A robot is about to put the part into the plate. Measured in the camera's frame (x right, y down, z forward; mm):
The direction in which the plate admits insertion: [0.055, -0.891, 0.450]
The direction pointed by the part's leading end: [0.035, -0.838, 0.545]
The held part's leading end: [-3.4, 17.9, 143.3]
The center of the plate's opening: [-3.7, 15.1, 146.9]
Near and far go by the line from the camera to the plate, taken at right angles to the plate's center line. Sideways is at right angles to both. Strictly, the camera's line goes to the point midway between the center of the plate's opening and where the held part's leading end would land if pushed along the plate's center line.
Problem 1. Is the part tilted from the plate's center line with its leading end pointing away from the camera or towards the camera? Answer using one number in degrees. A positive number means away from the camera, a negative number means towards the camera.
+6

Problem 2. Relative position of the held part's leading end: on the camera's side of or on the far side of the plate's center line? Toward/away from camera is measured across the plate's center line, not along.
camera's side

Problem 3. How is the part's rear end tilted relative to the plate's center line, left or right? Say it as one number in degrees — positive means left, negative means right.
-1
